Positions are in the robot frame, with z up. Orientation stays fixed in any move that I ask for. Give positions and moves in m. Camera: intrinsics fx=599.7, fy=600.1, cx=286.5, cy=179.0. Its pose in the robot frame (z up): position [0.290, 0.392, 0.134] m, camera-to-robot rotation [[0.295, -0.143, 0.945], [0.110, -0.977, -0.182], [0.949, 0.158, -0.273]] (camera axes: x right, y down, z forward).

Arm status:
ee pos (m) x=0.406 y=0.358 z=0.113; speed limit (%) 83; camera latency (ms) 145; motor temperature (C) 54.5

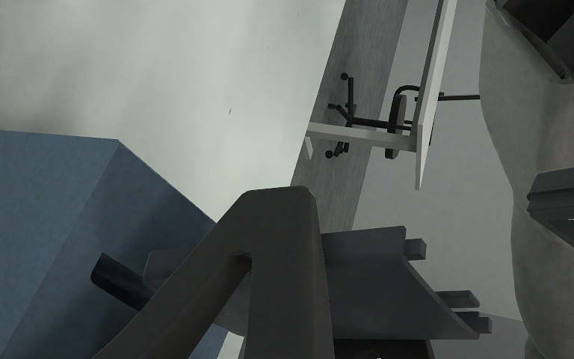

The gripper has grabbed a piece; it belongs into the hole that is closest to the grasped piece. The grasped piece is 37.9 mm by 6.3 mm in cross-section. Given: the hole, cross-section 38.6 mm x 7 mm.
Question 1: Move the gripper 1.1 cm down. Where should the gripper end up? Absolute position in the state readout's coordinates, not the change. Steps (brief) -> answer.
Now at x=0.406 y=0.358 z=0.113
Move by x=0.000 y=0.000 z=-0.011
x: 0.406 + 0.000 = 0.406
y: 0.358 + 0.000 = 0.358
z: 0.113 - 0.011 = 0.102
Answer: x=0.406 y=0.358 z=0.102
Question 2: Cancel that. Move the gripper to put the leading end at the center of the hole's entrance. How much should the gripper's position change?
x=0.001 y=-0.003 z=-0.011
